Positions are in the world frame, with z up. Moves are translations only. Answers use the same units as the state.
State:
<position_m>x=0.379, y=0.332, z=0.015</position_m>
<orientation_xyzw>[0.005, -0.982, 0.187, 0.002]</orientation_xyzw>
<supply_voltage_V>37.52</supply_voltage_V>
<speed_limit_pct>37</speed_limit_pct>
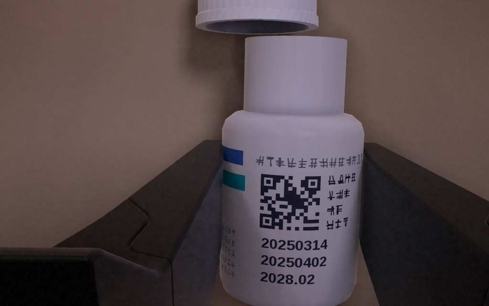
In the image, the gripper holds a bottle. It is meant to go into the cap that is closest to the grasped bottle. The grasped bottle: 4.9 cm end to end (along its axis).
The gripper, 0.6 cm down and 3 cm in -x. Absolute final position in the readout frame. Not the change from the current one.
x=0.349, y=0.332, z=0.009

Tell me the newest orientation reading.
[0.005, -0.982, 0.187, 0.002]
